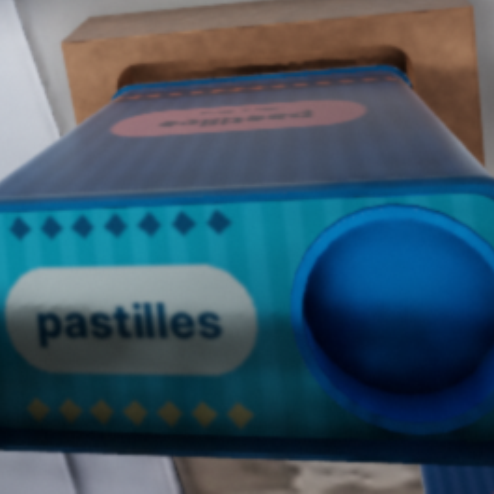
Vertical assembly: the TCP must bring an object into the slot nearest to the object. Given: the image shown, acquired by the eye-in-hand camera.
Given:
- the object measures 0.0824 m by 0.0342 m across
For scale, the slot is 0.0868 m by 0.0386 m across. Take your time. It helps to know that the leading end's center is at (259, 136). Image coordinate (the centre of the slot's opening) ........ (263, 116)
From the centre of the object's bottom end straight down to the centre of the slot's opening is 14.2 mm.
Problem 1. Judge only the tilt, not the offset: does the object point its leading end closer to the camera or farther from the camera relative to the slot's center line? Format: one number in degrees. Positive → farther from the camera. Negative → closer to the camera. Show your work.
Leading end at (259, 136)
50 mm back along its center line: (243, 203)
If it were straight, that would be at (242, 256)
The difference has a component of 48.2 px closer to the camera
At about 4.49 px/mm, that's 48.2 / 4.49 = 10.7 mm
Its rear end leans asin(10.7 / 50) = 12° that way, so its leading end points farther from the camera
So: 12

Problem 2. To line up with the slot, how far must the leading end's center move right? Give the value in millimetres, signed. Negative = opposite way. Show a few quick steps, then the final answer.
Leading end at (259, 136), slot at (263, 116)
Gap along the axis ≈ 14.2 mm
Pushed straight in, it lands at (262, 113)
Its miss has a component of 0.8 px left
Scale that way ≈ 3.44 px/mm
Offset = 0.8 / 3.44 = 0.2 mm
So: 0.2
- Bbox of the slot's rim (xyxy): [112, 42, 423, 181]
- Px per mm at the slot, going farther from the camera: 3.1
